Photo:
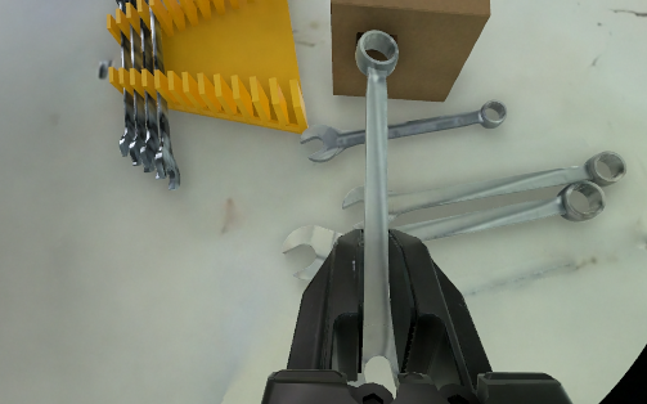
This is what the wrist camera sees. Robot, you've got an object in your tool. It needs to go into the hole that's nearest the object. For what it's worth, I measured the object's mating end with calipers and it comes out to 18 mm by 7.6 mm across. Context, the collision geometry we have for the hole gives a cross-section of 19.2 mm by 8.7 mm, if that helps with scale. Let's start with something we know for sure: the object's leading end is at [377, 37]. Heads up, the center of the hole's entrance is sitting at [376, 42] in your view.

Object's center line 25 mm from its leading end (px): [376, 87]
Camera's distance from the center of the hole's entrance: 16.2 cm
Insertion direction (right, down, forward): [0.02, -0.99, 0.15]
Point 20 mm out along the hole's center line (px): [375, 81]
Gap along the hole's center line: 3.9 mm
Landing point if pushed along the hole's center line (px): [377, 29]
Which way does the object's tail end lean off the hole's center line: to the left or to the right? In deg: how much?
0.2 degrees right
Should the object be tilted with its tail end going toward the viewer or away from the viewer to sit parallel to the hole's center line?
Away
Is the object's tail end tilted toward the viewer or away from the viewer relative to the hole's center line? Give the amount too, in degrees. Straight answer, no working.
2.5 degrees toward
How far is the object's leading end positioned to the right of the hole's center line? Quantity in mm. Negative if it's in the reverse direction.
0.3
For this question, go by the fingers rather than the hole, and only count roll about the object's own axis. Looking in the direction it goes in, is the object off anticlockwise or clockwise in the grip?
clockwise
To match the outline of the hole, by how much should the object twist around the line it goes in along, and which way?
Anticlockwise, 7.6°.
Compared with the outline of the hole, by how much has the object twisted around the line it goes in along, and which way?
Clockwise, 7.6°.
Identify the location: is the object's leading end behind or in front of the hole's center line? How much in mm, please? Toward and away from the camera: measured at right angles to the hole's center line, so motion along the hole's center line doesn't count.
6.2 mm in front
